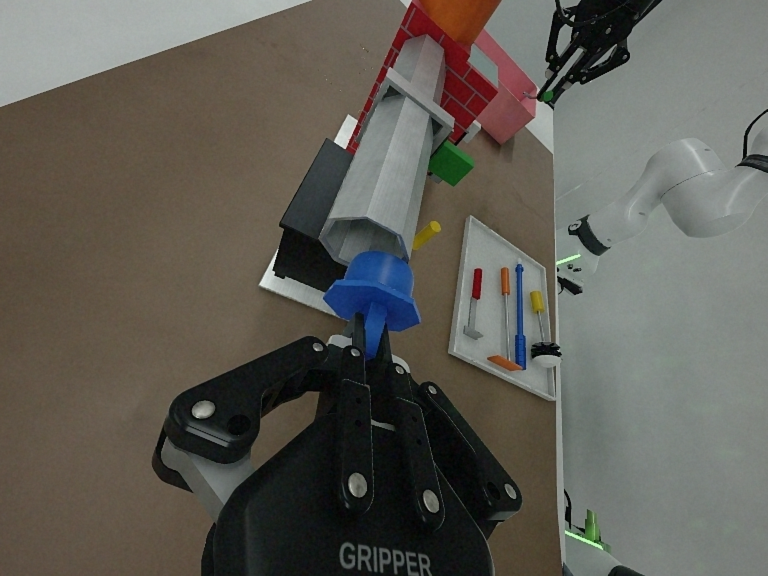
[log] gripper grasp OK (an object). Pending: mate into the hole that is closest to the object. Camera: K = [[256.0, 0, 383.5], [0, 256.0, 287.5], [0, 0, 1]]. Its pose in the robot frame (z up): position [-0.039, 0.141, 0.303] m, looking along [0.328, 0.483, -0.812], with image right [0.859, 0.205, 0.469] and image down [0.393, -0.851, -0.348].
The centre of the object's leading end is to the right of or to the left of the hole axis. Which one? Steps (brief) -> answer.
Leading end at [382, 271], hole at [363, 249]
Gap along the axis ≈ 1.2 mm
Pushed straight in, it lands at [382, 269]
Its miss has a component of 23.3 px to the right
Scale that way ≈ 1.43 px/mm
Offset = 23.3 / 1.43 = 16.3 mm
Final answer: Right
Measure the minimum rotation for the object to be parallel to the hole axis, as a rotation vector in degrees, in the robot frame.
[1, 0, 1]
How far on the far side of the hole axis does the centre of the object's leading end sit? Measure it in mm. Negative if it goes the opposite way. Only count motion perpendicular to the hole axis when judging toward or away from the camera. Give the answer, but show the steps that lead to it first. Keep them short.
Leading end at [382, 271], hole at [363, 249]
Gap along the axis ≈ 1.2 mm
Pushed straight in, it lands at [382, 269]
Its miss has a component of 14.3 px further from the camera
Scale that way ≈ 0.81 px/mm
Offset = 14.3 / 0.81 = 17.7 mm
Final answer: 17.7
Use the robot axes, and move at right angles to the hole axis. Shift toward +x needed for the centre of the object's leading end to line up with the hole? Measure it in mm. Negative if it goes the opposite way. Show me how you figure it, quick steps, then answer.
Move to the right ≈ -16.3 mm, along [0.95, 0.00, 0.30]
Move further from the camera ≈ -17.6 mm, along [0.30, 0.00, -0.95]
x: -16.3 × 0.95 + -17.6 × 0.3 = -20.8 mm
Final answer: -20.8
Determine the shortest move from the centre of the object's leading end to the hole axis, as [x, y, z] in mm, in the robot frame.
[-20.8, 0.0, 11.9]
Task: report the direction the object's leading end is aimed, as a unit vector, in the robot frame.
[0.02, 1.00, -0.01]
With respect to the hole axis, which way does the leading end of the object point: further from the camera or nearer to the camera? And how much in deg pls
Further, 1°
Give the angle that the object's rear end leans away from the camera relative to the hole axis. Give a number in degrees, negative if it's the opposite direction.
-1
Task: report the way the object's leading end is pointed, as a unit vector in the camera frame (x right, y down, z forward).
[0.22, -0.84, 0.50]
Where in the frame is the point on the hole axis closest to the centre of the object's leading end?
[363, 250]
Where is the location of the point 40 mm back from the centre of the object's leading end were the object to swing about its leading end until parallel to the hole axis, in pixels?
[369, 321]
